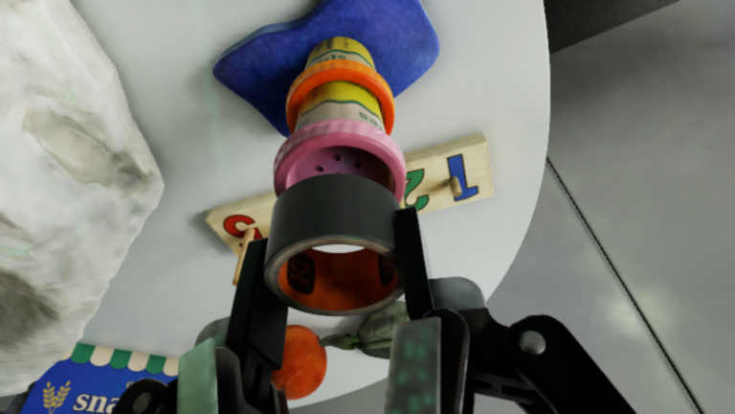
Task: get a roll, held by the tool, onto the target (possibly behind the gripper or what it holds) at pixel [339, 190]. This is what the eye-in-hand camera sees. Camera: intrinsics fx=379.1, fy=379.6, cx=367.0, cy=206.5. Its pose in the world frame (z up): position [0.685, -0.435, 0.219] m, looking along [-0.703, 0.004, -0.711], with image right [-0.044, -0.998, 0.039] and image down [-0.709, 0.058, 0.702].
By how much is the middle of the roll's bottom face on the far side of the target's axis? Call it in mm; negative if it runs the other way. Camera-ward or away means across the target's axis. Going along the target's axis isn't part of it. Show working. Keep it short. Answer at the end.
Leading end at x=338, y=220, target at x=339, y=190
Gap along the axis ≈ 12.0 mm
Pushed straight on, it lands at x=338, y=197
Its miss has a component of 7.1 px to the far side
Scale that way ≈ 1.94 px/mm
Offset = 7.1 / 1.94 = 3.7 mm
Final answer: 3.7
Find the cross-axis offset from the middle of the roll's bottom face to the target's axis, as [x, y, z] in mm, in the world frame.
[3.6, -0.7, 0.0]
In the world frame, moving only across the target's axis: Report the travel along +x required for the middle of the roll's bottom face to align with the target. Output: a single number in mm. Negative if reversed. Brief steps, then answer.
Move right ≈ 0.3 mm, along [-0.11, -0.99, 0.00]
Move to the far side ≈ -3.6 mm, along [-0.99, 0.11, 0.00]
x: 0.3 × -0.11 + -3.6 × -0.99 = 3.5 mm
Final answer: 3.5
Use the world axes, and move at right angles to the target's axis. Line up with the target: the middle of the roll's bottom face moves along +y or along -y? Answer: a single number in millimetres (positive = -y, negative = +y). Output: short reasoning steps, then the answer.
Move right ≈ 0.3 mm, along [-0.11, -0.99, 0.00]
Move to the far side ≈ -3.6 mm, along [-0.99, 0.11, 0.00]
y: 0.3 × -0.99 + -3.6 × 0.11 = -0.7 mm
Final answer: 0.7
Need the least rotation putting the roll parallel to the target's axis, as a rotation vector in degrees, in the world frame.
[-1, 1, 0]
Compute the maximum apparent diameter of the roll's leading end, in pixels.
131
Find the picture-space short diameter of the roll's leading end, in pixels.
86
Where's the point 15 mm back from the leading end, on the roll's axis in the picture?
x=338, y=254
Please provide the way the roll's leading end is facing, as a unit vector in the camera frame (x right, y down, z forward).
[-0.05, -0.72, 0.69]
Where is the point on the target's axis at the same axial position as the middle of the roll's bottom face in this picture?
x=339, y=213
